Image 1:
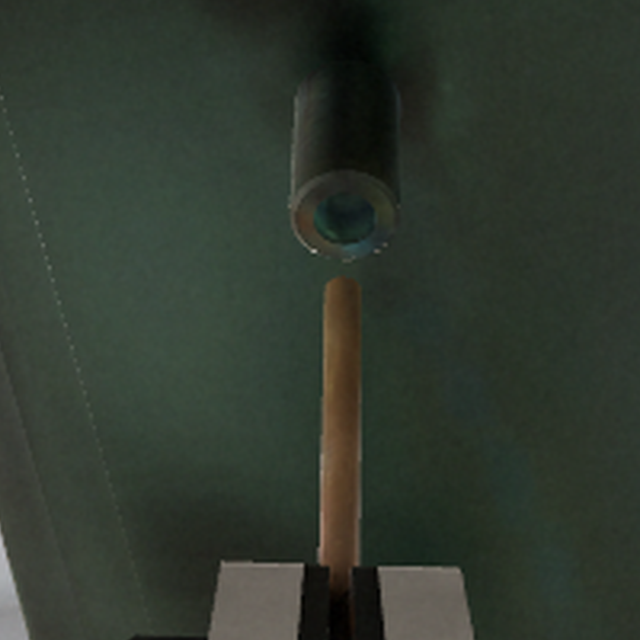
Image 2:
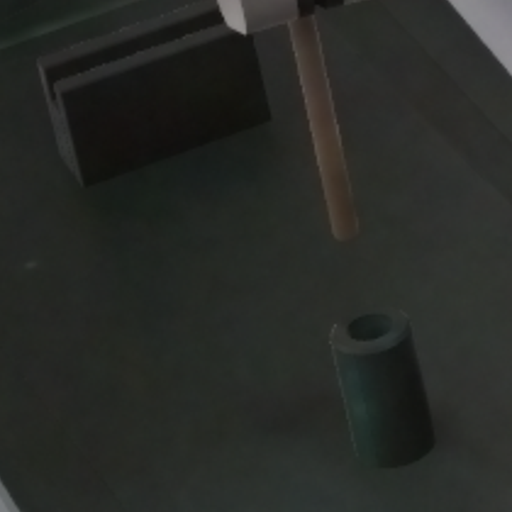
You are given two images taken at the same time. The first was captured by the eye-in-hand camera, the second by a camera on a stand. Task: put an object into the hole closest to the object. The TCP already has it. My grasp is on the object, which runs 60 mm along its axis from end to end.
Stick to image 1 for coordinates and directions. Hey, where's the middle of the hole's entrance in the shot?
(345, 219)
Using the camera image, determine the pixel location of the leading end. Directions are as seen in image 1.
(343, 288)
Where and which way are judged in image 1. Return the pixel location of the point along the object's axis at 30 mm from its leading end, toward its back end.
(338, 605)
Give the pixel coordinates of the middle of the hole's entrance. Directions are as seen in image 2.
(369, 327)
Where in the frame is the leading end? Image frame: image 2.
(346, 234)
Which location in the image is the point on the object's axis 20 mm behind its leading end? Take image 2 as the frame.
(309, 59)
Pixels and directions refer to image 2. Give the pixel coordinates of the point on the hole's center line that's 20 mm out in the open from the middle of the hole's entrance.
(331, 154)
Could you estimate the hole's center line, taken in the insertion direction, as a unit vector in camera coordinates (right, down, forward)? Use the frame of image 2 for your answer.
[0.16, 0.84, 0.52]
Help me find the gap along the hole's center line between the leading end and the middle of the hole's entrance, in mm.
9.8 mm
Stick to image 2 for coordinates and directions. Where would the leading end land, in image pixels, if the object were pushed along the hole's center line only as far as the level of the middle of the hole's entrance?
(365, 318)
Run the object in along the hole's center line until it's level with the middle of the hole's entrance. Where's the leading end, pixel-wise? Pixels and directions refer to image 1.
(345, 200)
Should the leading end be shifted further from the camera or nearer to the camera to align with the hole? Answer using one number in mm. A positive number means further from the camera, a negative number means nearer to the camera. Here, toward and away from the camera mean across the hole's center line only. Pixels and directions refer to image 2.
-1.6
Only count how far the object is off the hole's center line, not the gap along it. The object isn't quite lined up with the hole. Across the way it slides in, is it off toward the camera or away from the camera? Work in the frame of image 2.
away
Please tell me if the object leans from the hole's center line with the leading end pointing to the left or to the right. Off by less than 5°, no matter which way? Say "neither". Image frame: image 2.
neither
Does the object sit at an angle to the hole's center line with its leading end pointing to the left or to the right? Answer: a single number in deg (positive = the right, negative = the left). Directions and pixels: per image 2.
0
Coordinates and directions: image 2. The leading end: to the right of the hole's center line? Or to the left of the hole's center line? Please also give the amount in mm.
left, 0.2 mm
